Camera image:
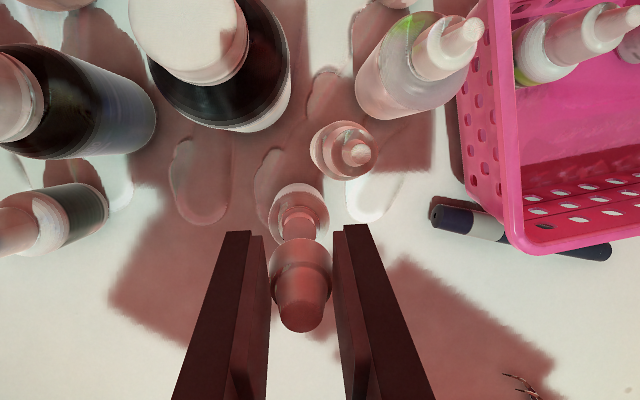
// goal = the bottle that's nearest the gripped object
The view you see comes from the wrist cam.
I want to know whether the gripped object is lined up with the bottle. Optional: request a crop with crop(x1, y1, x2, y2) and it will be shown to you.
crop(200, 200, 380, 380)
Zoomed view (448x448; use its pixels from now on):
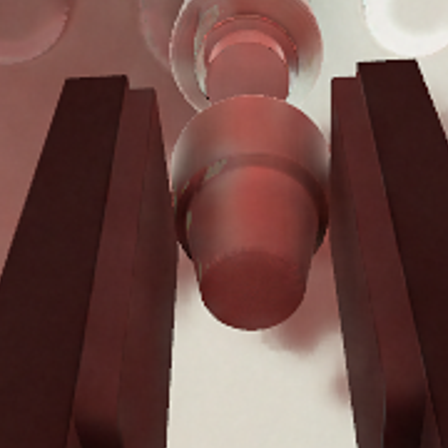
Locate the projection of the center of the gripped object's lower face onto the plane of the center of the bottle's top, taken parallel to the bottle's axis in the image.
[249, 85]
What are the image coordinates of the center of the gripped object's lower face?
[251, 165]
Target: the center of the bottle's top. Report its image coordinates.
[247, 83]
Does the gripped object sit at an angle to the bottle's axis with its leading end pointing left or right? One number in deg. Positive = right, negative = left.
0
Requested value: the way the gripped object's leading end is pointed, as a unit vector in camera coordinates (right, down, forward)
[-0.07, -0.31, 0.95]
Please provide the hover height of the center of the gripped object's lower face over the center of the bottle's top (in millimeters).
35.2
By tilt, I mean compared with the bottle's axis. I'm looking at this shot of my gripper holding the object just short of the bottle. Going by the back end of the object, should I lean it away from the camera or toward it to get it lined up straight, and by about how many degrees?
Toward the camera, 8°
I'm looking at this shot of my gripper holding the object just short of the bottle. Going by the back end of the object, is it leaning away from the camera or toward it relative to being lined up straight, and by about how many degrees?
Away from the camera, 8°
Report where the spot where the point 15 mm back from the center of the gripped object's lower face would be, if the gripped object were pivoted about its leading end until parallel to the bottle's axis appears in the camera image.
[252, 219]
